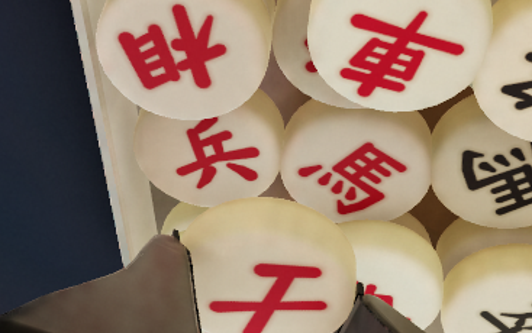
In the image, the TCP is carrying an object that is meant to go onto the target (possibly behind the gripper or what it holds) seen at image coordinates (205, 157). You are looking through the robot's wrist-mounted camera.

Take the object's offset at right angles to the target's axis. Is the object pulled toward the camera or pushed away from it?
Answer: pulled
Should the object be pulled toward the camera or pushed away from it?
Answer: pushed
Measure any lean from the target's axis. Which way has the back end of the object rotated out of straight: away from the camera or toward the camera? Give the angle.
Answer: Away from the camera, 2°
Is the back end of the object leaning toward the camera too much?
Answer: No
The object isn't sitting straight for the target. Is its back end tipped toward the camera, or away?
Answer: Away
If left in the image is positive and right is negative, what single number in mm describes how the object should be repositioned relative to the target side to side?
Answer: +12.6 mm
